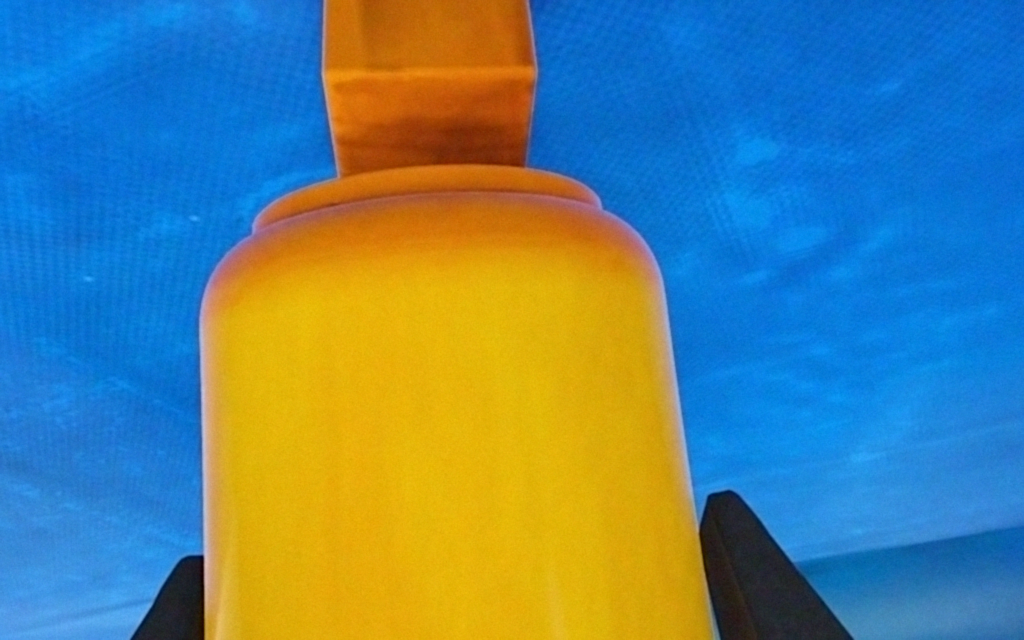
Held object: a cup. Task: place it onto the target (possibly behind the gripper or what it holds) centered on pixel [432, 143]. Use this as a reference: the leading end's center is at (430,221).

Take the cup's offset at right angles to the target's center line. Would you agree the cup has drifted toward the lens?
Yes
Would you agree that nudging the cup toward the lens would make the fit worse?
Yes
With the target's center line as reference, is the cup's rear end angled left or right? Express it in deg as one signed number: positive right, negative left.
2
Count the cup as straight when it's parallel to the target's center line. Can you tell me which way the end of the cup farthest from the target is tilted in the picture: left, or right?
Right
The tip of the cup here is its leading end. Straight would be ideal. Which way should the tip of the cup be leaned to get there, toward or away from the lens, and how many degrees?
Away from the lens, 20°
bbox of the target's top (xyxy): [319, 69, 540, 205]
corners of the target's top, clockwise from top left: (319,73), (540,69), (524,200), (340,205)
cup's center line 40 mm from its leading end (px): (459,591)
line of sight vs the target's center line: 49°
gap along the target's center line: 18 mm
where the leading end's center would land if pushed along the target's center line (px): (424,100)
